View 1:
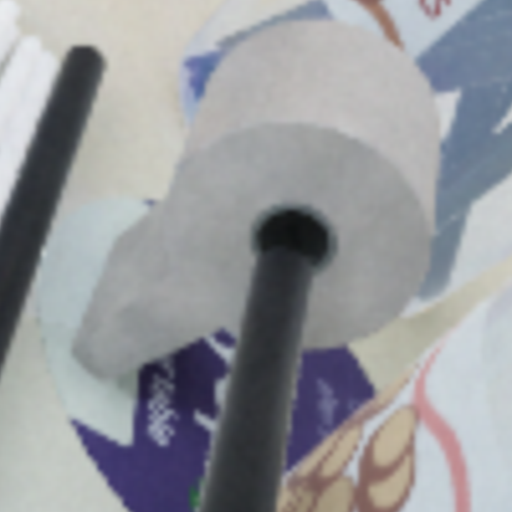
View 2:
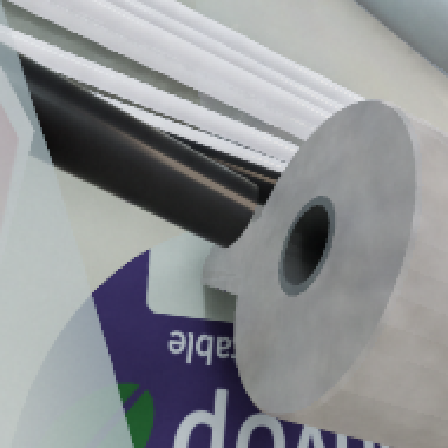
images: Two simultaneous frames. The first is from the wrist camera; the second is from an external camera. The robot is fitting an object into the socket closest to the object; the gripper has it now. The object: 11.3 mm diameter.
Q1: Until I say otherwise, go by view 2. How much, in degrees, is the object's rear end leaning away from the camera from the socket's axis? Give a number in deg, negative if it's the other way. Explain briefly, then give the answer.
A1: If it were straight, the object would be seen about 73° from end-on
It's seen about 68° from end-on
Its rear end leans 73 - 68 = 5° closer to the camera, so its leading end points farther from the camera
Final answer: -5
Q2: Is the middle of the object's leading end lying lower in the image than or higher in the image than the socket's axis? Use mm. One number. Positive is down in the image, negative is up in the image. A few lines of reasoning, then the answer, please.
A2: Leading end at (237, 215), socket at (304, 244)
Gap along the axis ≈ 12.6 mm
Pushed straight in, it lands at (304, 241)
Its miss has a component of 2.9 px up in the image
Scale that way ≈ 6.04 px/mm
Offset = 2.9 / 6.04 = 0.5 mm
Final answer: -0.5
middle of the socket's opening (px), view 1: (293, 241)
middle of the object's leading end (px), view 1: (282, 274)
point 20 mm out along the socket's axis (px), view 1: (280, 297)
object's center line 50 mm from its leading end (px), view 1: (256, 410)
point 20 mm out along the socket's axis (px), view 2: (193, 201)
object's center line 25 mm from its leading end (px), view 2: (88, 137)
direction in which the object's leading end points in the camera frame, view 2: [0.81, 0.45, 0.38]
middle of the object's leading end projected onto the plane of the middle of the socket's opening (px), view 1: (289, 240)
